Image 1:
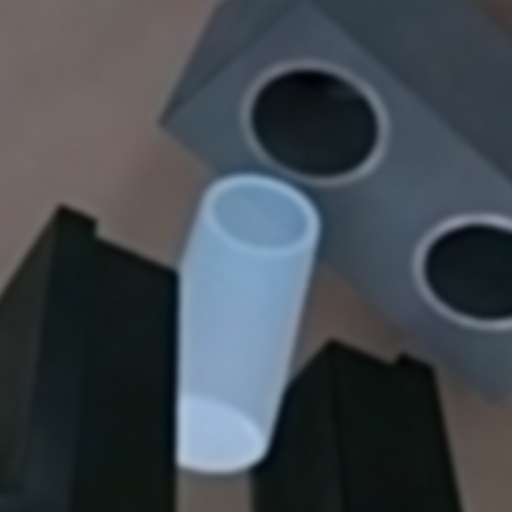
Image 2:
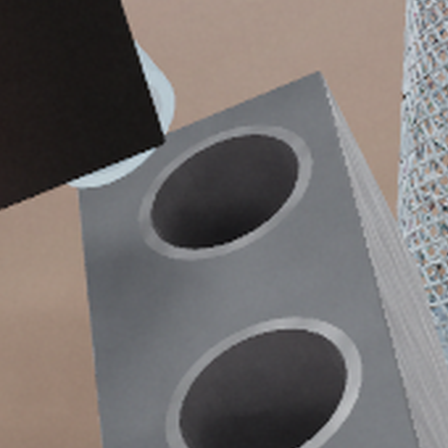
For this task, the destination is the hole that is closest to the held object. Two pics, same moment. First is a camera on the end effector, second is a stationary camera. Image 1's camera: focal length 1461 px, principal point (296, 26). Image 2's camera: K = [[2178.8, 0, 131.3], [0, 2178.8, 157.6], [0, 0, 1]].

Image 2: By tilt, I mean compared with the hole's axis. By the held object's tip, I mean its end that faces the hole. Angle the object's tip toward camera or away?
toward

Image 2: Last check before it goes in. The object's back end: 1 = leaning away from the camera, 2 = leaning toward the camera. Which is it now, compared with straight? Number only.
2

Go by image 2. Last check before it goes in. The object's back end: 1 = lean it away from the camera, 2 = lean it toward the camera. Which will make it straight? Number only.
1

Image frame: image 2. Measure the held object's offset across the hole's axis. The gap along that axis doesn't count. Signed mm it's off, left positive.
7.1 mm

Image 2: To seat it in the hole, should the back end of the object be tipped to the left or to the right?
right
